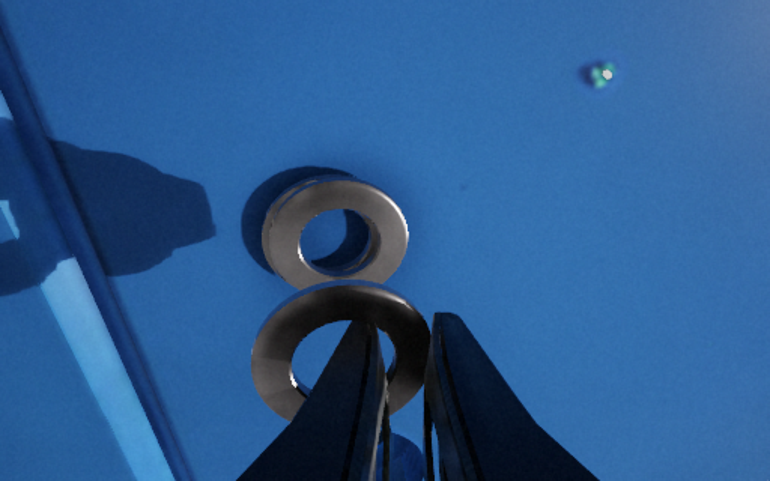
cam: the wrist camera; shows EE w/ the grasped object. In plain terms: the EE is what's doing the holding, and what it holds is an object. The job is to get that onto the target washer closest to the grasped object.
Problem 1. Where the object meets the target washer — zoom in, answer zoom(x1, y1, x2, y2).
zoom(160, 121, 520, 481)
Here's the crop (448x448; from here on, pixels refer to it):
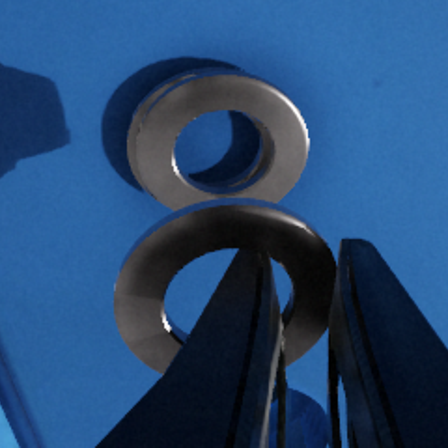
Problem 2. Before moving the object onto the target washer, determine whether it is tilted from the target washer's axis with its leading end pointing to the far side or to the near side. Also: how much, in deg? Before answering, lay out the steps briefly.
Leading end at [227, 291]
10 mm back along its center line: [236, 342]
If it were straight, that would be at [234, 347]
The difference has a component of 4.2 px to the near side
At about 5.73 px/mm, that's 4.2 / 5.73 = 0.7 mm
Its rear end leans asin(0.7 / 10) = 4° that way, so its leading end points to the far side
So: Far side, 4°
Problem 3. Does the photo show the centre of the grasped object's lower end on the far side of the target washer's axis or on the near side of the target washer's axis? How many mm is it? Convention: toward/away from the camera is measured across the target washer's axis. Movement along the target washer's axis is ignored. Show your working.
Leading end at [227, 291], target washer at [223, 154]
Gap along the axis ≈ 33.9 mm
Pushed straight on, it lands at [212, 157]
Its miss has a component of 0.8 px to the far side
Scale that way ≈ 4.87 px/mm
Offset = 0.8 / 4.87 = 0.2 mm
So: Far side, 0.2 mm
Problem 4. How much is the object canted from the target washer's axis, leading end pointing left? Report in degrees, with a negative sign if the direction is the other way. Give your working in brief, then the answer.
Leading end at [227, 291]
10 mm back along its center line: [236, 342]
If it were straight, that would be at [234, 347]
The difference has a component of 2.6 px right
At about 8.15 px/mm, that's 2.6 / 8.15 = 0.3 mm
Its rear end leans asin(0.3 / 10) = 2° that way, so its leading end points left
So: 2
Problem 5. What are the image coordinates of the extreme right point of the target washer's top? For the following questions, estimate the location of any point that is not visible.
[310, 143]
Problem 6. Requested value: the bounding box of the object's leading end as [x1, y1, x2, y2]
[114, 196, 336, 375]
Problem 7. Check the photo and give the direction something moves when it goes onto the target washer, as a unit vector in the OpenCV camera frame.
[-0.14, -0.53, 0.84]
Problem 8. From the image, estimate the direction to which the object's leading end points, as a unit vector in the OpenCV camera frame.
[-0.16, -0.46, 0.87]
